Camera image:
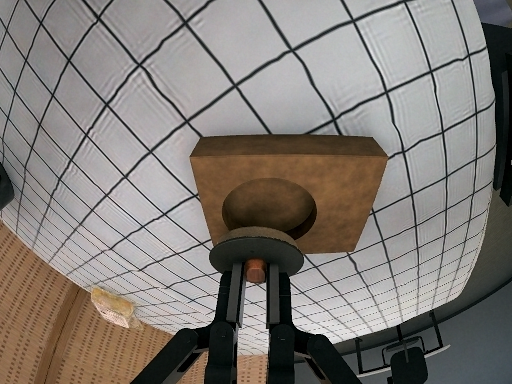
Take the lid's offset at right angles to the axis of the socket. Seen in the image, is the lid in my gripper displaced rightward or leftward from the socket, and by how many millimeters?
Leftward, 7 mm
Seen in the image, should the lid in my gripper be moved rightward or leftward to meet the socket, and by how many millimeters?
Rightward, 7 mm
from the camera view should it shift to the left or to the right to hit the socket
to the right
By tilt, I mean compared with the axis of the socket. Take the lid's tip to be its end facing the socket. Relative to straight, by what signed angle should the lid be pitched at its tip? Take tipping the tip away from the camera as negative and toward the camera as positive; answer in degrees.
-5°
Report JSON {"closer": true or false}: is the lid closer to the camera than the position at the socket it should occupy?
{"closer": false}
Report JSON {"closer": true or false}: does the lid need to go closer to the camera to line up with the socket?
{"closer": true}
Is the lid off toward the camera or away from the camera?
away from the camera
